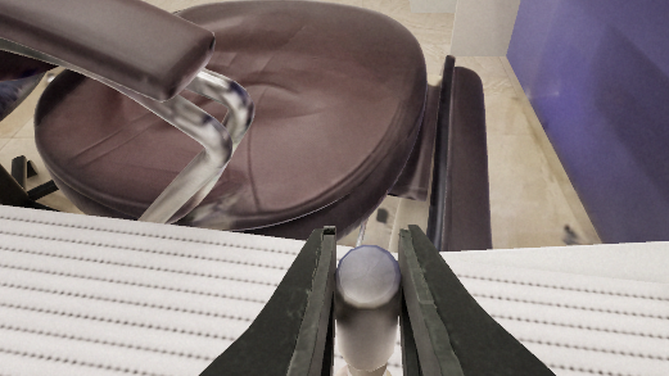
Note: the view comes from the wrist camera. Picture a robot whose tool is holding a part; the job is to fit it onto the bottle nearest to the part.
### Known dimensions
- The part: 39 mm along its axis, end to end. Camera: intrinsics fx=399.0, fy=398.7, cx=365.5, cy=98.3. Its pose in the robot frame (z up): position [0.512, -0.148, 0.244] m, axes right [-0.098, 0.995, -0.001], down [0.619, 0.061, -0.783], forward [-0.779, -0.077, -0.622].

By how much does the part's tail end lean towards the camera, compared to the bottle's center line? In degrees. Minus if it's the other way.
+3.2
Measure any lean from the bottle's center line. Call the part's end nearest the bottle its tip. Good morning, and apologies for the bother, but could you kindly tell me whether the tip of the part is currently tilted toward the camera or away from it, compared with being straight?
Away
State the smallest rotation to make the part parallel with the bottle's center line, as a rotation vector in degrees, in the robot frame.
[1, -3, 0]
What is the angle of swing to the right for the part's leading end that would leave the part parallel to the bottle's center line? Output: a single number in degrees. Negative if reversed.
+0.4
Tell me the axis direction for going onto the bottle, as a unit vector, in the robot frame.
[0.00, 0.00, -1.00]
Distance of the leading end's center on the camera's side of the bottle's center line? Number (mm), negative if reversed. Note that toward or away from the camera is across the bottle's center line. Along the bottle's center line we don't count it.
-0.2
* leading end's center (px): (366, 338)
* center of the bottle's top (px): (367, 359)
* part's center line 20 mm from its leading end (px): (367, 309)
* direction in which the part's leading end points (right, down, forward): [-0.01, 0.75, 0.66]
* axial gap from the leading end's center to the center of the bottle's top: 14.0 mm
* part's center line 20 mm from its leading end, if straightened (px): (366, 304)
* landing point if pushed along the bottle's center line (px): (366, 358)
